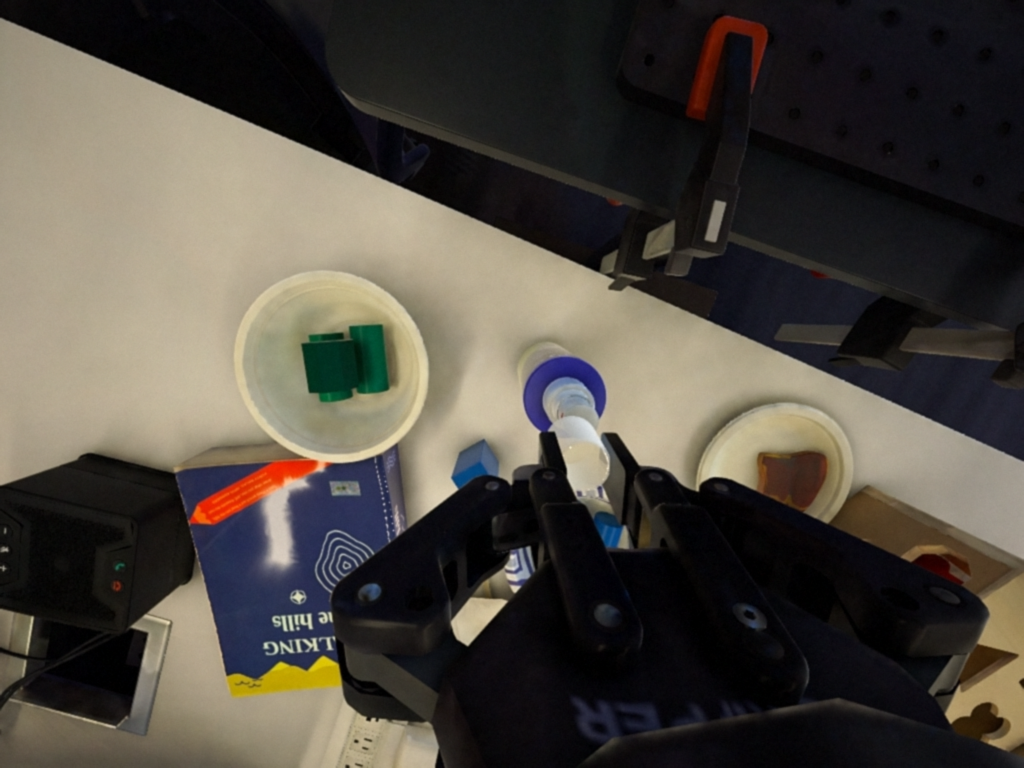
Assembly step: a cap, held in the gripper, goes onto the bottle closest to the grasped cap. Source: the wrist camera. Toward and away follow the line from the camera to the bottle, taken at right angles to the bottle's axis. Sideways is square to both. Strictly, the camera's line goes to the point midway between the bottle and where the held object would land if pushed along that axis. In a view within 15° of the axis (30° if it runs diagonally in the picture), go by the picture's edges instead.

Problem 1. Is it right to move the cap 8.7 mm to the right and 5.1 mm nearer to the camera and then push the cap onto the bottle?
Yes. It's already straight, so go ahead.
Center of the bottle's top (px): (581, 422)
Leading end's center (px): (571, 441)
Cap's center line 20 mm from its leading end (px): (578, 456)
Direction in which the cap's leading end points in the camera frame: [-0.02, -0.18, 0.98]
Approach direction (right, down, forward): [-0.01, -0.18, 0.98]
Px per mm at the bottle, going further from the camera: 2.0
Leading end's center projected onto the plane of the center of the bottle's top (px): (570, 439)
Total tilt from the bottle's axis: 0°
